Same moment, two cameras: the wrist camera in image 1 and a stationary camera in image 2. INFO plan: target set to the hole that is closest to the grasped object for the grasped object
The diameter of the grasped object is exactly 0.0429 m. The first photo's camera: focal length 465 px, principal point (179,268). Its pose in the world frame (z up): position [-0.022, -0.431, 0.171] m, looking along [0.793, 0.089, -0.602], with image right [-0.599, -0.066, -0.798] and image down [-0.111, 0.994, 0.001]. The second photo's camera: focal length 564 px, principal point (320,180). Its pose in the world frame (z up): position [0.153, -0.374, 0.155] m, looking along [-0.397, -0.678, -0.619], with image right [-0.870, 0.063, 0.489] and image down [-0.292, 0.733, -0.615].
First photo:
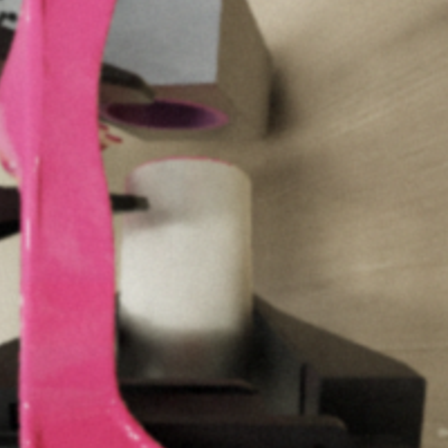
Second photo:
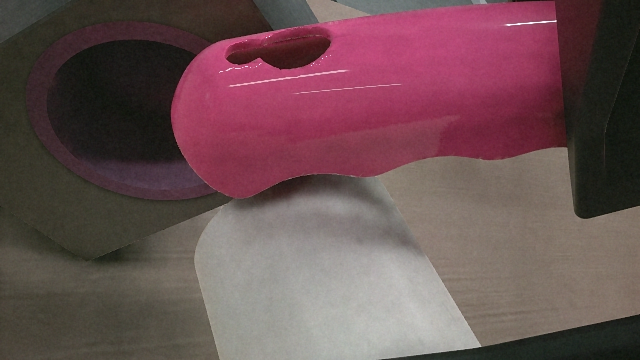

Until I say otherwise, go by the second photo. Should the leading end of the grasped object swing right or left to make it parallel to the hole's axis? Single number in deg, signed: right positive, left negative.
+16.8

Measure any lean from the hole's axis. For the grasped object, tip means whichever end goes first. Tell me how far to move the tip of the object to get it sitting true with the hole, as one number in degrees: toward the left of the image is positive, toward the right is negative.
-16.8°

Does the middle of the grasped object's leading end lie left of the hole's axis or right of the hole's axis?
Right

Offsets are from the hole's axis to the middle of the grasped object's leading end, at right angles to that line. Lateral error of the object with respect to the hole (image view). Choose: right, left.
Right

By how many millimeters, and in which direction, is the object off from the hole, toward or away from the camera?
1.7 mm away from the camera

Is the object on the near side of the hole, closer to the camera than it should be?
No
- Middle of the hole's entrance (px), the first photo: (161,116)
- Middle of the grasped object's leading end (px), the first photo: (187,181)
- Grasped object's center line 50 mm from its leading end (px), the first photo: (185,326)
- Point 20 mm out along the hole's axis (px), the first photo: (158,166)
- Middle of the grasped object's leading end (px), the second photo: (294,234)
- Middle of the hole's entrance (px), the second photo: (152,124)
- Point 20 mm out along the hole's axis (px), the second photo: (139,187)
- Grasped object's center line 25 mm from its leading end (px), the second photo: (338,336)
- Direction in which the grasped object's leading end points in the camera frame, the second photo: [-0.35, -0.69, 0.63]
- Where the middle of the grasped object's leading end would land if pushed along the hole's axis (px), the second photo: (290,141)
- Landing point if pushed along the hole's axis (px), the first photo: (192,97)

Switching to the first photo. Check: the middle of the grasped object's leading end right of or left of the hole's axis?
Right

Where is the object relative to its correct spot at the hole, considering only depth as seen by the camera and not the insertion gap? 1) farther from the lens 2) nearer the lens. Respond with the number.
2

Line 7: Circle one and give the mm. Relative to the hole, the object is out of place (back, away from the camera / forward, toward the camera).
Forward, toward the camera, 31.0 mm
